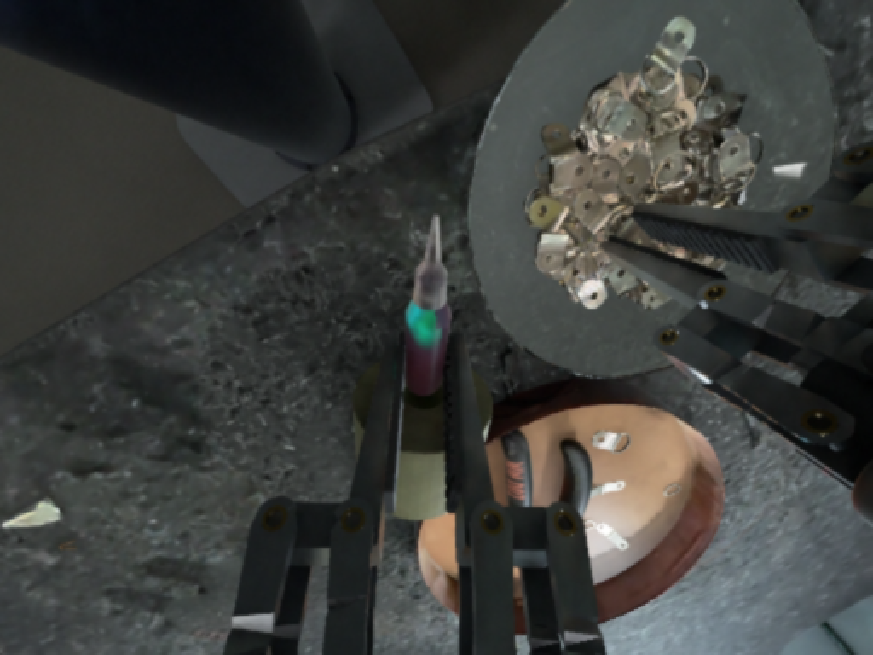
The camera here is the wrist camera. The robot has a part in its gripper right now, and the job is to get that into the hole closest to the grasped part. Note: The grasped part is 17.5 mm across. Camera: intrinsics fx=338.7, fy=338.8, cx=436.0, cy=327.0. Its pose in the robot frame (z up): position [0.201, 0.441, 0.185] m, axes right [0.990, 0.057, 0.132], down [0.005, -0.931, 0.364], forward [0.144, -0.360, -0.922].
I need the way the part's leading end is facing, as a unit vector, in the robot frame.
[0.03, -0.91, -0.41]
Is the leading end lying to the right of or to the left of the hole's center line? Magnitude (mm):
0.7 mm left
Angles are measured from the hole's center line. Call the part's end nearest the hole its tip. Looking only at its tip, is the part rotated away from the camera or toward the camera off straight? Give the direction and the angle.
Away from the camera, 13°
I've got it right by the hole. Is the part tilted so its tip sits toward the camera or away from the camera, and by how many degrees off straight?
Tip away from the camera, 13°
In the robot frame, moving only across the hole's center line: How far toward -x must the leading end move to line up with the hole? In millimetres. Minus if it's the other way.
-0.4
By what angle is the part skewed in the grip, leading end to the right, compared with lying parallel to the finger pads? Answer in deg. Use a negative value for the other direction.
0
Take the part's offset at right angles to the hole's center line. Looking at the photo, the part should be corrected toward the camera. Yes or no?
Yes
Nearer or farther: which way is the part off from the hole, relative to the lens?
Farther
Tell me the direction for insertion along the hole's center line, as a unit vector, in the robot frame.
[0.00, -0.98, -0.21]
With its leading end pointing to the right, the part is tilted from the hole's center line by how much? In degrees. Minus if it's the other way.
0
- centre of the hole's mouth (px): x=423, y=393
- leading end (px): x=423, y=381
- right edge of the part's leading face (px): x=441, y=382
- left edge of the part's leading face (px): x=405, y=379
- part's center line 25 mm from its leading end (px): x=425, y=346
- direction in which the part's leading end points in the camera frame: [-0.07, 0.70, 0.71]
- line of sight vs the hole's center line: 46°
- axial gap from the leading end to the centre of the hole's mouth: 6.2 mm
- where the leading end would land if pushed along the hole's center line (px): x=422, y=390
